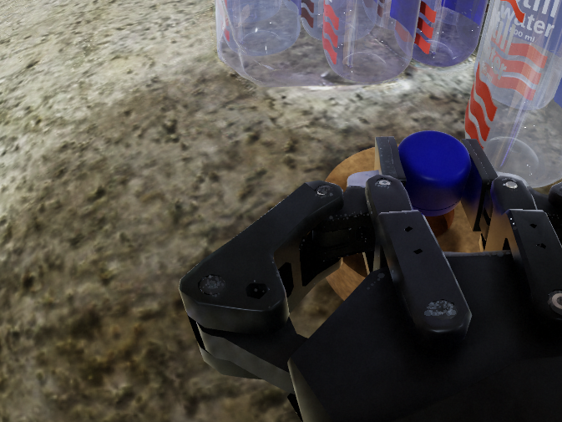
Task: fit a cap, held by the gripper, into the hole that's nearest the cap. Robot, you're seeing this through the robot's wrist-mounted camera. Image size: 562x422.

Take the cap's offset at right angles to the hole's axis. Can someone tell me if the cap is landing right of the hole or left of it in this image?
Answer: It's landing right of it.
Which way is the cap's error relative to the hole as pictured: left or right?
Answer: Right
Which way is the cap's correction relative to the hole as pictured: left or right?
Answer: Left
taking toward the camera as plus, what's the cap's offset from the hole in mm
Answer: -4.4 mm
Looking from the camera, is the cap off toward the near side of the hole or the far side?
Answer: Far side
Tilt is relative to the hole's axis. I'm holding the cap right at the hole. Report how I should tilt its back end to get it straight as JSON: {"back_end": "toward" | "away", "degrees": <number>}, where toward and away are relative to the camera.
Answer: {"back_end": "away", "degrees": 3}
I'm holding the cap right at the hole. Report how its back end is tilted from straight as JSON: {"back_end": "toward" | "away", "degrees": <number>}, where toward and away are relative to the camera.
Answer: {"back_end": "toward", "degrees": 3}
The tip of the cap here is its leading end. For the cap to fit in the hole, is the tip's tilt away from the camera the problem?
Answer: Yes
